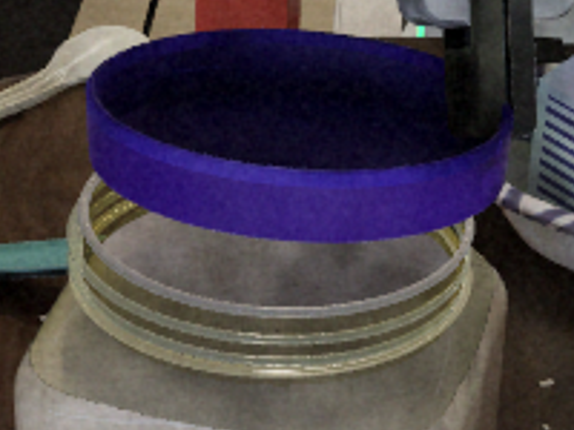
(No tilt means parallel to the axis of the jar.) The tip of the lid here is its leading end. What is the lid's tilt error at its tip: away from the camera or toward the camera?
The tip is off by 7° toward the camera.
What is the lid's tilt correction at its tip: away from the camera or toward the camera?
The tip needs 7° away from the camera.
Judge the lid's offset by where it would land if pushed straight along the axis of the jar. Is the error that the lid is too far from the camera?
Yes
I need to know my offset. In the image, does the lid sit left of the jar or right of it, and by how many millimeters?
Right of it, 4 mm
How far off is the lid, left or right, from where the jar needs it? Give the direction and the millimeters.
4 mm right
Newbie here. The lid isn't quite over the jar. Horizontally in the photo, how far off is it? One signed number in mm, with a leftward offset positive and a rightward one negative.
-4 mm
